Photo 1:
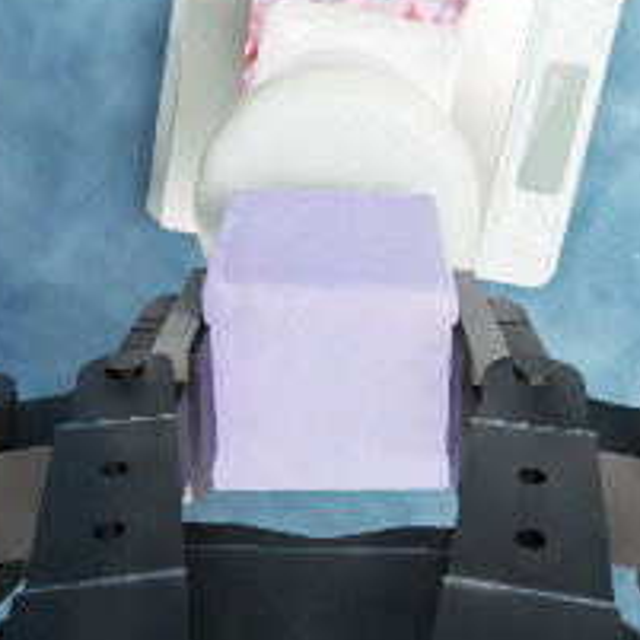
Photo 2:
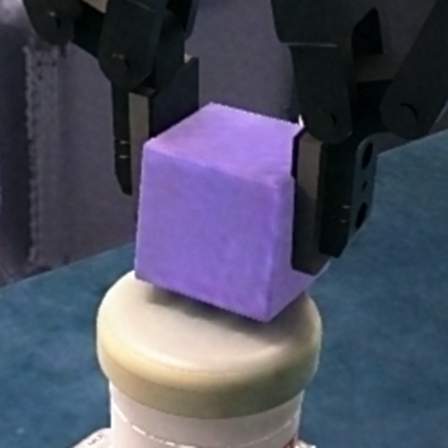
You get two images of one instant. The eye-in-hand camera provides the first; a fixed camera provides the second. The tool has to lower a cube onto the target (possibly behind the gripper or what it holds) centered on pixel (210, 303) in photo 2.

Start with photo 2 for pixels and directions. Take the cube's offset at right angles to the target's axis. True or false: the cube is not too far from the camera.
False

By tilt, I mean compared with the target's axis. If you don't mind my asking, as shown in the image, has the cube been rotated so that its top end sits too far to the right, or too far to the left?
Its top end sits 3° too far to the right.

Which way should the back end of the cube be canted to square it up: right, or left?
It should be canted left.

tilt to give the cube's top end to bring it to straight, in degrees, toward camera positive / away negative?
+6°

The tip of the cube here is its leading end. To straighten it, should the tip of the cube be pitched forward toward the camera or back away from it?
The tip should be pitched back away from the camera.

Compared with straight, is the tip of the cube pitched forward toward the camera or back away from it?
The tip is pitched forward toward the camera.

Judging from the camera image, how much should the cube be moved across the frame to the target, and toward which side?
4.6 mm toward the left

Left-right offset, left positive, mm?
-4.6 mm
